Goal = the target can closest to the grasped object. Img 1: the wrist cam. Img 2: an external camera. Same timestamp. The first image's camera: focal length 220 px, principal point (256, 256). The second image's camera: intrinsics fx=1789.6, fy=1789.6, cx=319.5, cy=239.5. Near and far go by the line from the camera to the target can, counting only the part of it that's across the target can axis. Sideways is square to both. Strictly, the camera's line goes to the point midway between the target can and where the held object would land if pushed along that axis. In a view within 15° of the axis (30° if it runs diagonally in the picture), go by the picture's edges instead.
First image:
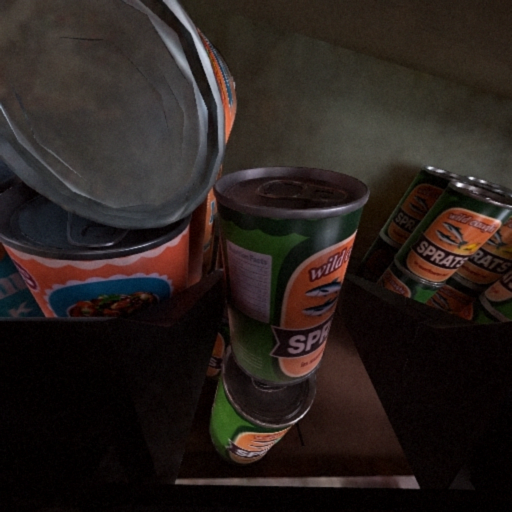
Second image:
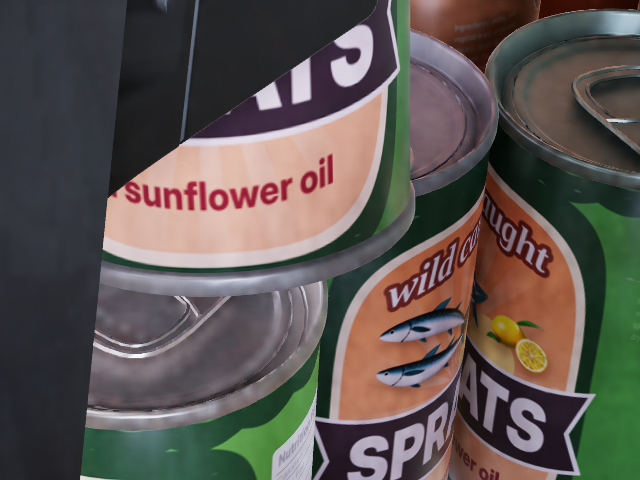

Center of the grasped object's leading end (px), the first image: (276, 338)
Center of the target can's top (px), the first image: (270, 367)
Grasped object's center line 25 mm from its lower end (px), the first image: (278, 308)
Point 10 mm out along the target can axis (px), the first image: (274, 358)
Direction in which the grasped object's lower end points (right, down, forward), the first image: [0.00, 0.83, 0.55]
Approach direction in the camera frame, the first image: [-0.21, 0.78, 0.60]
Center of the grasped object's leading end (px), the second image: (222, 212)
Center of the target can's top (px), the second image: (136, 285)
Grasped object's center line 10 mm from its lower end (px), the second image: (219, 145)
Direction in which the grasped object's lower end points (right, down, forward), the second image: [0.02, 0.91, 0.42]
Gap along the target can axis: 8.8 mm
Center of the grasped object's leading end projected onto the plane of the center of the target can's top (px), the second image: (221, 262)
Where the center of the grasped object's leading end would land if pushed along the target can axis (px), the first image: (272, 346)

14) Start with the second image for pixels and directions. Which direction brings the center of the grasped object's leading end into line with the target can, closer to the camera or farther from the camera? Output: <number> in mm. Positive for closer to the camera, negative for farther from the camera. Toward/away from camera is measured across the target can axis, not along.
5.3

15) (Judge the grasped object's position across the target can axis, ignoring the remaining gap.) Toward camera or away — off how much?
5.3 mm away from the camera.

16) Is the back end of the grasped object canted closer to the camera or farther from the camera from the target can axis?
Farther

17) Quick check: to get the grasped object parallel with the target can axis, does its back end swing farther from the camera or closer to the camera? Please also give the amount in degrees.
12 deg closer

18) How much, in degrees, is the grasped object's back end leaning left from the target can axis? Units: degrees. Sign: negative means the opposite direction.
3

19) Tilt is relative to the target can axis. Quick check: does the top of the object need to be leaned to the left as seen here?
No.

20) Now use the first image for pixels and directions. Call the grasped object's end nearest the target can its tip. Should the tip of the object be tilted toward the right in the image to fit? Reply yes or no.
no

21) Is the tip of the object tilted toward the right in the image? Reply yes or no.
yes
